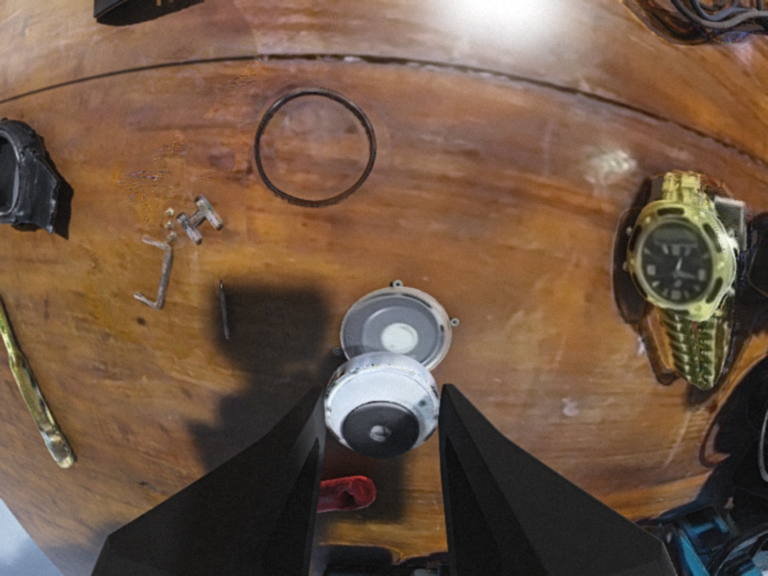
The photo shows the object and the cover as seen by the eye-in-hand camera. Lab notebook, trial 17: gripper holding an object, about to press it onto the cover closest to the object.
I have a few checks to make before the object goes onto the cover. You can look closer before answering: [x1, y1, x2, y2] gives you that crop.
[260, 260, 500, 500]
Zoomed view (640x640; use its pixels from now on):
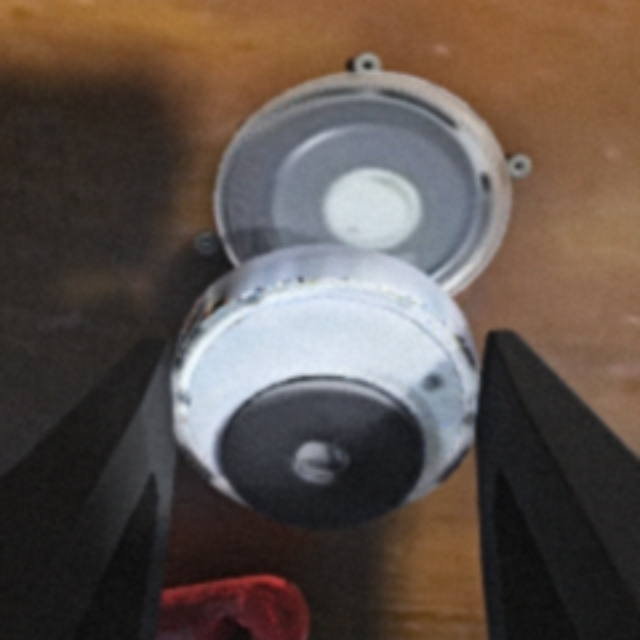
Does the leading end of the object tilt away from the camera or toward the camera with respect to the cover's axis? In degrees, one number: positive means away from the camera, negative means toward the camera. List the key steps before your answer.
If it were straight, the object would be seen about 38° from end-on
It's seen about 36° from end-on
Its rear end leans 38 - 36 = 2° toward the camera, so its leading end points away from the camera
Answer: 2
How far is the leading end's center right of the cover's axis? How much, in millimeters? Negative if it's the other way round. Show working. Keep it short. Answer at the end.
Leading end at (325, 374), cover at (369, 217)
Gap along the axis ≈ 32.6 mm
Pushed straight on, it lands at (331, 233)
Its miss has a component of 38.3 px left
Scale that way ≈ 7.03 px/mm
Offset = 38.3 / 7.03 = 5.4 mm
Answer: -5.4
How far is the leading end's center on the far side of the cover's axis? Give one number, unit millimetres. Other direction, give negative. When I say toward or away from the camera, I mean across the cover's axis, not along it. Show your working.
Leading end at (325, 374), cover at (369, 217)
Gap along the axis ≈ 32.6 mm
Pushed straight on, it lands at (331, 233)
Its miss has a component of 15.6 px away from the camera
Scale that way ≈ 6.06 px/mm
Offset = 15.6 / 6.06 = 2.6 mm
Answer: 2.6
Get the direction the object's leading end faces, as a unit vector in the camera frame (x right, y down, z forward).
[0.00, -0.34, 0.94]
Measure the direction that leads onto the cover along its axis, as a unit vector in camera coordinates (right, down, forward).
[0.02, -0.37, 0.93]
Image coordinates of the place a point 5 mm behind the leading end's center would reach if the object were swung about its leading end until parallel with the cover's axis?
(324, 401)
